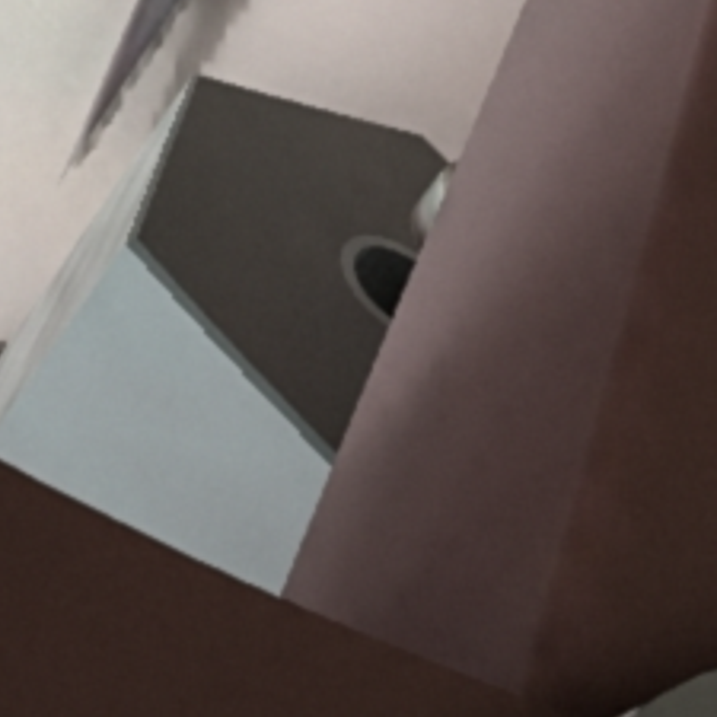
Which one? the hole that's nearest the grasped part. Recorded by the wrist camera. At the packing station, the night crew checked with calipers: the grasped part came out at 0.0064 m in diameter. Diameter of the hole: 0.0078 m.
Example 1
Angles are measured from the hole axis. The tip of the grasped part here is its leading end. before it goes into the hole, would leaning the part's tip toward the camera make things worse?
no
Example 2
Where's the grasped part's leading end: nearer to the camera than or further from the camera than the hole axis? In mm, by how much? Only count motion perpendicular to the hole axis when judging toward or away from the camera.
0 mm
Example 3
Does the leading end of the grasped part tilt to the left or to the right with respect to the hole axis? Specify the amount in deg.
0°
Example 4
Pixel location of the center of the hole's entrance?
(404, 289)
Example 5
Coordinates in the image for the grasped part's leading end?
(448, 244)
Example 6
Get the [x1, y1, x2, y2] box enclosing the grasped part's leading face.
[404, 205, 491, 284]
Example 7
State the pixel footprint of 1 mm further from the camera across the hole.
7.8
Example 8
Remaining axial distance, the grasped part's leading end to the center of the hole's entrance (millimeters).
5 mm
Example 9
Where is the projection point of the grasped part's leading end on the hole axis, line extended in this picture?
(443, 242)
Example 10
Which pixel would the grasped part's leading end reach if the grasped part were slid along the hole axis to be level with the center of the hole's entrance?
(408, 291)
